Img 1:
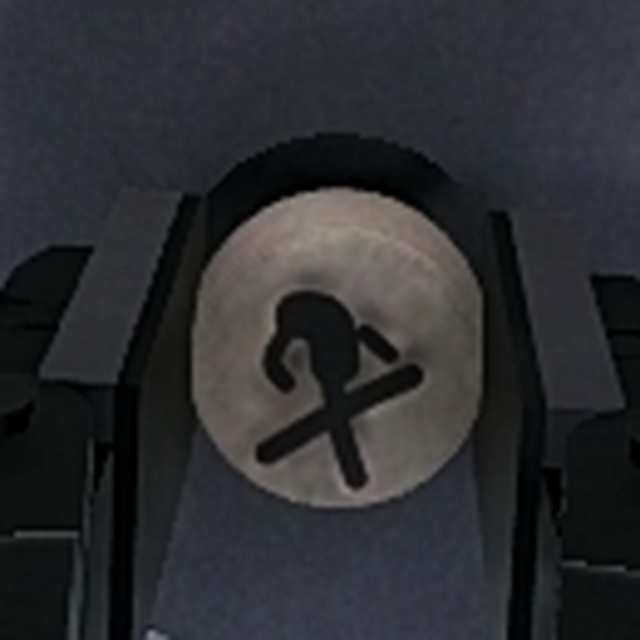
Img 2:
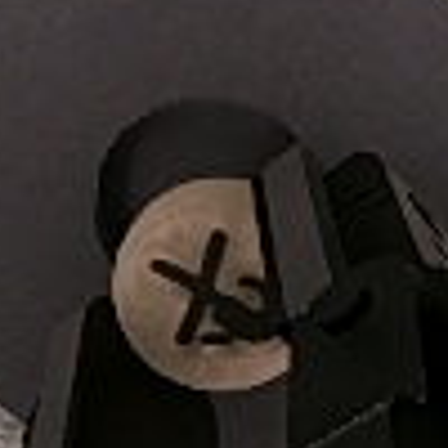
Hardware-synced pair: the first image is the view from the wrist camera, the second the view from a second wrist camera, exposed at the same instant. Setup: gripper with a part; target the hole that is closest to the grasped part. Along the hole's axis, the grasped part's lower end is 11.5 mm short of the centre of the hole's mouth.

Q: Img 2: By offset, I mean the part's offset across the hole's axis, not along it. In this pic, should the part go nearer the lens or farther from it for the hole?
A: Nearer
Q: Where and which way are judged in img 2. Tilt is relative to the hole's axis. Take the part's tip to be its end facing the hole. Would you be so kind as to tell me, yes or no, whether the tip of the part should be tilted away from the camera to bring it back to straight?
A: Yes
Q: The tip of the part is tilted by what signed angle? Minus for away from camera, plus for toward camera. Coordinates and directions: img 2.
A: +4°
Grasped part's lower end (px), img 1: (340, 317)
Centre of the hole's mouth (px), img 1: (340, 285)
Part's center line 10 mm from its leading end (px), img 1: (336, 370)
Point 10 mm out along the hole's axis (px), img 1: (334, 341)
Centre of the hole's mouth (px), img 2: (208, 209)
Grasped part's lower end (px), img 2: (220, 264)
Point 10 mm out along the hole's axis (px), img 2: (206, 238)
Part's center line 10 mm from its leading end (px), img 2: (222, 303)
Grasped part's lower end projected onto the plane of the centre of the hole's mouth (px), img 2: (221, 228)
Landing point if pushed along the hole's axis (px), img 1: (346, 254)
